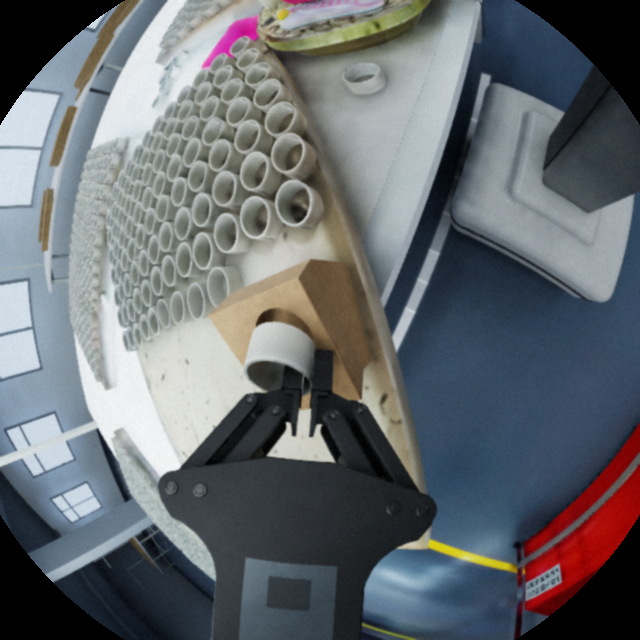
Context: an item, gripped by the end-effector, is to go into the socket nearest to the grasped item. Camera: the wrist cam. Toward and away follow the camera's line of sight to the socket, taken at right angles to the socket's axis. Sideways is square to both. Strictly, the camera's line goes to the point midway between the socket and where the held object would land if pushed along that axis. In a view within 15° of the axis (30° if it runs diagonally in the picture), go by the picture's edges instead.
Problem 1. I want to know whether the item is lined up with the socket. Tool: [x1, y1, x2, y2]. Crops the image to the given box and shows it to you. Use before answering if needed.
[210, 260, 340, 390]
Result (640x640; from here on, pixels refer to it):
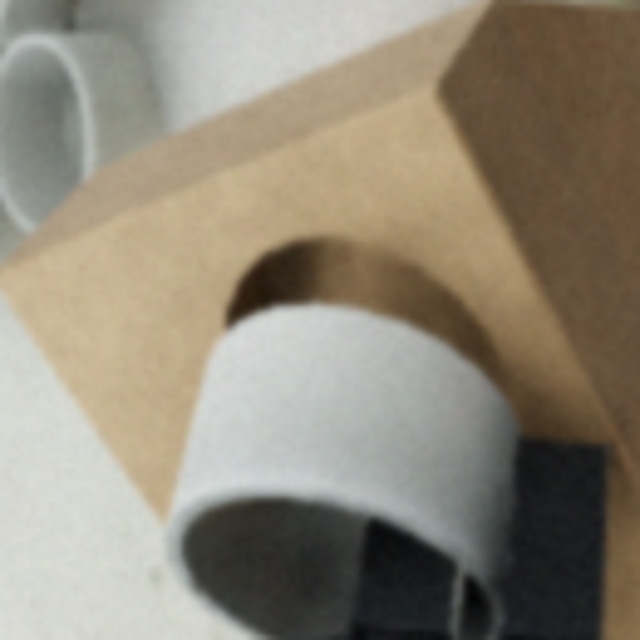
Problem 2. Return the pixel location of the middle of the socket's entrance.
(370, 397)
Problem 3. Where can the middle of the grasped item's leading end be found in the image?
(367, 423)
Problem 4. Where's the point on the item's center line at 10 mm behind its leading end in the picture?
(352, 516)
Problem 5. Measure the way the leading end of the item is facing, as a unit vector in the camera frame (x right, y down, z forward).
[0.05, -0.76, 0.65]
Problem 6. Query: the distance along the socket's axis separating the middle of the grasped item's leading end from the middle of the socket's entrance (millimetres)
6
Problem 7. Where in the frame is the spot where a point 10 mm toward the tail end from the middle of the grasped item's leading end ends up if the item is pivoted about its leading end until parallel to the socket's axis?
(335, 492)
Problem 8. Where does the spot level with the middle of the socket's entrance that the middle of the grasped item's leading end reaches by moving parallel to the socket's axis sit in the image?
(383, 388)
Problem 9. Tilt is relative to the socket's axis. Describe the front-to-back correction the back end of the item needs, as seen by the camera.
Leaning toward the camera
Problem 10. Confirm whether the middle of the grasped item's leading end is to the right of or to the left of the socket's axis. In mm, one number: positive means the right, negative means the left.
1
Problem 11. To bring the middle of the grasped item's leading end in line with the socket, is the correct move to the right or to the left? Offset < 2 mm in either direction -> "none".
none
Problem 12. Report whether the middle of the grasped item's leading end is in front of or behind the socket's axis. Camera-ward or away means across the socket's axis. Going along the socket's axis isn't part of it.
In front
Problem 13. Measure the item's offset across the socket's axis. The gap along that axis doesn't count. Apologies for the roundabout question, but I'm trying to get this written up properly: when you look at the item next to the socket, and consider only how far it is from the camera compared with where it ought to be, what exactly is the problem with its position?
It's too close to the camera
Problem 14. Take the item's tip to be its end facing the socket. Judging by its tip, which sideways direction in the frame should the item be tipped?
Right
